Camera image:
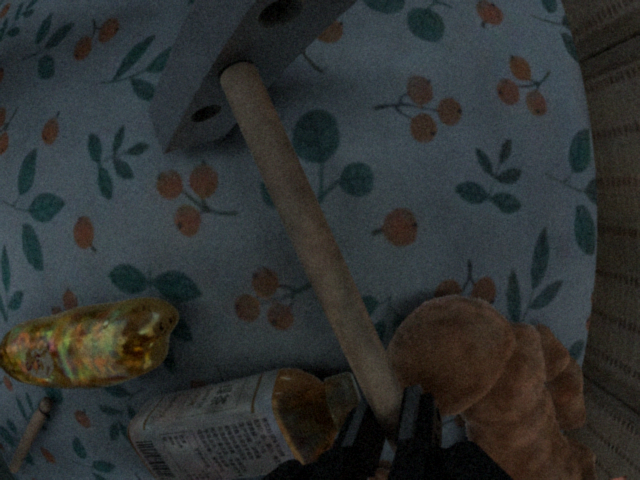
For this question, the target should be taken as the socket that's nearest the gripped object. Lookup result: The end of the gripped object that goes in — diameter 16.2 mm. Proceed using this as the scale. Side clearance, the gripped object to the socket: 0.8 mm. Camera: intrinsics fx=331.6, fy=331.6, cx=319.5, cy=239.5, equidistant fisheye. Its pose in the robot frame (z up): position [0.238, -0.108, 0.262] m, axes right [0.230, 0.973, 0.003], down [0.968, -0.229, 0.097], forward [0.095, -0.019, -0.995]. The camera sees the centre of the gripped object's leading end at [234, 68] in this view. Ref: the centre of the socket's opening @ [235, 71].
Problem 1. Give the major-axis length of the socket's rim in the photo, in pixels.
40 px
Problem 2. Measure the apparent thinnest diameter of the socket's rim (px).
18 px
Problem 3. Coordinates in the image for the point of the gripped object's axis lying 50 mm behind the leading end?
[281, 170]
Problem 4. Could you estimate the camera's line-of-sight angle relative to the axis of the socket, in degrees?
62.6°
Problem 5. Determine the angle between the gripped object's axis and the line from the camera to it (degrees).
60.9°
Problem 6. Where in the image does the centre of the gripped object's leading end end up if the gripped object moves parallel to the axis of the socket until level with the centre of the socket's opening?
[233, 66]
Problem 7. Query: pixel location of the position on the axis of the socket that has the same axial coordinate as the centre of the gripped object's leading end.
[236, 73]
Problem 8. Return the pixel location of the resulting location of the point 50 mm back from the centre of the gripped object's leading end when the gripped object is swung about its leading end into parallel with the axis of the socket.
[280, 171]
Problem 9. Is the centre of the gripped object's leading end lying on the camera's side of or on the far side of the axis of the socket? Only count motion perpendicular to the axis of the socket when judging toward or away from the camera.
Camera's side
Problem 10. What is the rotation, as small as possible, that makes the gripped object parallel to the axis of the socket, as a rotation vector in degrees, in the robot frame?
[0, 1, -1]
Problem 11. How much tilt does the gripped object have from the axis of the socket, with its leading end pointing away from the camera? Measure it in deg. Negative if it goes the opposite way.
1.2
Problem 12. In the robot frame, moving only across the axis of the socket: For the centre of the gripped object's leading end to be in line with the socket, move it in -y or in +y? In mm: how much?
-y, 1 mm
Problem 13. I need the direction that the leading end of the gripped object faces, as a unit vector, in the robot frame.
[-0.98, -0.20, -0.02]
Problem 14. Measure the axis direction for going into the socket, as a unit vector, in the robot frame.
[-0.98, -0.18, 0.00]
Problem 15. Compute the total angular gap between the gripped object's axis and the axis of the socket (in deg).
1.3°
